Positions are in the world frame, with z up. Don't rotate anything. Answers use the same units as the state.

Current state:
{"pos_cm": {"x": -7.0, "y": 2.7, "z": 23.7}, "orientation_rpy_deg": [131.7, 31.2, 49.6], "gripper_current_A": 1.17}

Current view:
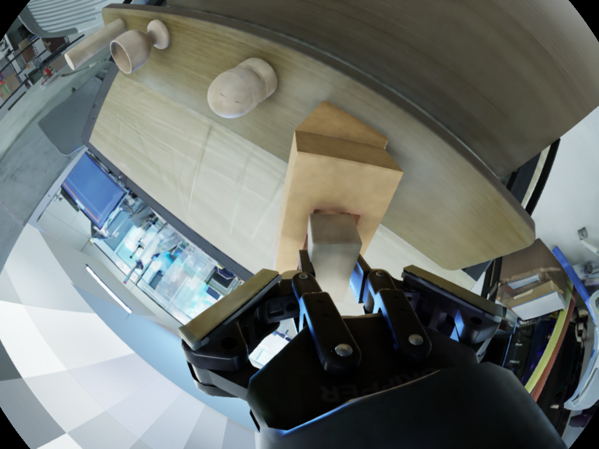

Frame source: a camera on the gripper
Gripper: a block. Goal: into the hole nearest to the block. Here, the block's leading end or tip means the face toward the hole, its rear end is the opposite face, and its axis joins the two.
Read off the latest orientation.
[131.7, 31.2, 49.6]

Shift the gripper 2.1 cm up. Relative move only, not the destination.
{"x": 0.0, "y": 0.0, "z": 2.1}
